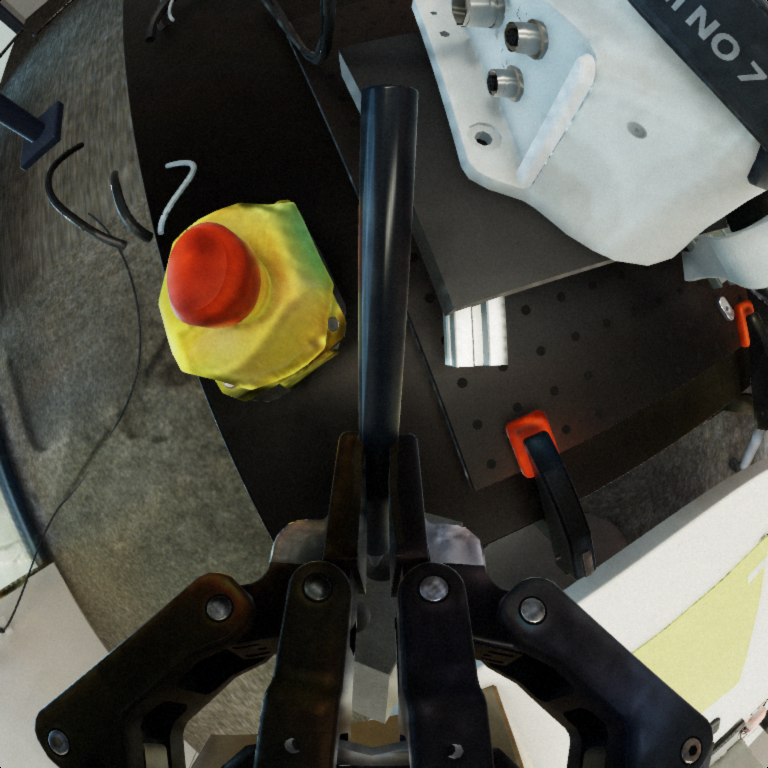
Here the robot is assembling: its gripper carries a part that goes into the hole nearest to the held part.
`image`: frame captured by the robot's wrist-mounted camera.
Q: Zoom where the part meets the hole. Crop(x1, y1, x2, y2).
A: crop(320, 500, 460, 640)
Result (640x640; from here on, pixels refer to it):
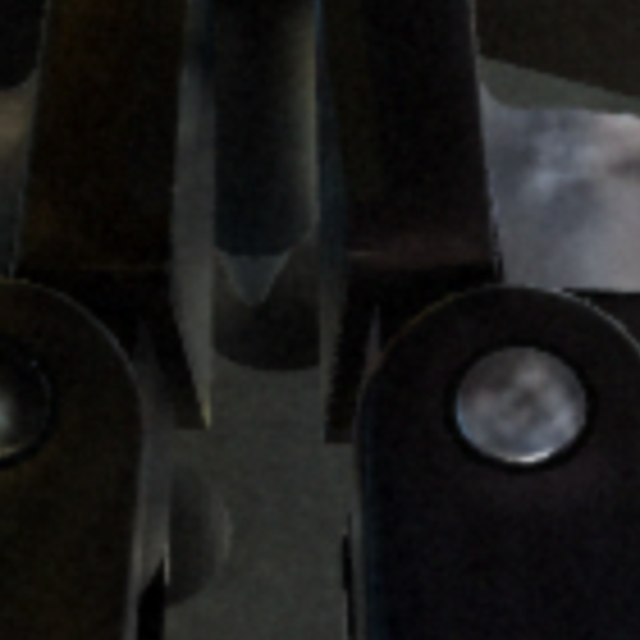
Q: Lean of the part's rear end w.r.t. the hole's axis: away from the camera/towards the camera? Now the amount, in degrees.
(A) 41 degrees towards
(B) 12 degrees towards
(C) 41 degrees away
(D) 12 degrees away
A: B
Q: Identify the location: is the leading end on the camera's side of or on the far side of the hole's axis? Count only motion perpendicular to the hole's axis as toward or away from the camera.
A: camera's side
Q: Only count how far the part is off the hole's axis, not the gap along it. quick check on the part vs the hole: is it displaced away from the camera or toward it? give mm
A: toward the camera, 1.8 mm
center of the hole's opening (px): (280, 304)
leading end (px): (251, 295)
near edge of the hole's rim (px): (279, 372)
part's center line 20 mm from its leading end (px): (255, 167)
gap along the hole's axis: 3.1 mm
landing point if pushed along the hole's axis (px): (251, 319)
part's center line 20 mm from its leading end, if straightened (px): (254, 124)
